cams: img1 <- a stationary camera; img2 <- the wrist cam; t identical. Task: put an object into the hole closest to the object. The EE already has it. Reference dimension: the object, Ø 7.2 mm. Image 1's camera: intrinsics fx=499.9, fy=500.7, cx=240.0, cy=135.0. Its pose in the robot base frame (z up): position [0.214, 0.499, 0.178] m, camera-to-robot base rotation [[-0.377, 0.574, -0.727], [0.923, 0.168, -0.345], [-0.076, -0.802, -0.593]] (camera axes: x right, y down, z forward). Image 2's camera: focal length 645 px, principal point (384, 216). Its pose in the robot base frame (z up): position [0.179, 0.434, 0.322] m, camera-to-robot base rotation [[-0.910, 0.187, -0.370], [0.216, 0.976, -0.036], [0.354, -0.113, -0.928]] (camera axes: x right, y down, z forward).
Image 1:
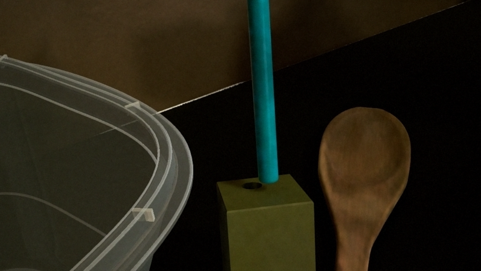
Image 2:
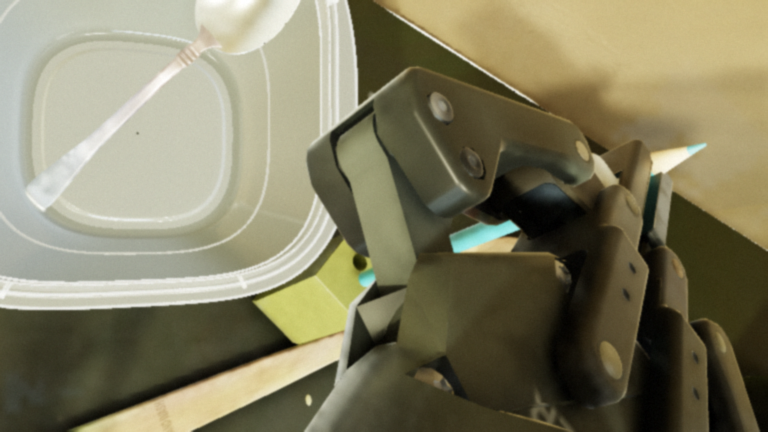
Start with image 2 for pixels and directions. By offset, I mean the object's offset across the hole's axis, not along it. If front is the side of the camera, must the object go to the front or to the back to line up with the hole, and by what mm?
To the back, 4.6 mm.
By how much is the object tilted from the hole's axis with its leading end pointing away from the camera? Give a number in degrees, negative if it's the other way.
1
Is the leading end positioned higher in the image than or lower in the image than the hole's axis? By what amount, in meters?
lower, 0.0077 m
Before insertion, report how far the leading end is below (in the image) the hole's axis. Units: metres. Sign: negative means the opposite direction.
0.0077
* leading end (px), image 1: (268, 181)
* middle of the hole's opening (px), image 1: (251, 185)
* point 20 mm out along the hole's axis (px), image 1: (248, 133)
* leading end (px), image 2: (364, 279)
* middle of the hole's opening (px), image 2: (359, 262)
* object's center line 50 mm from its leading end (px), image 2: (441, 248)
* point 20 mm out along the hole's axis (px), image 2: (388, 250)
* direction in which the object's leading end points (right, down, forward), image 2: [-0.61, 0.30, 0.73]
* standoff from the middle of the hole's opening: 0.0036 m
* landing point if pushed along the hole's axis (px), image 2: (358, 281)
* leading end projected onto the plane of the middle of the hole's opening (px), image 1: (269, 190)
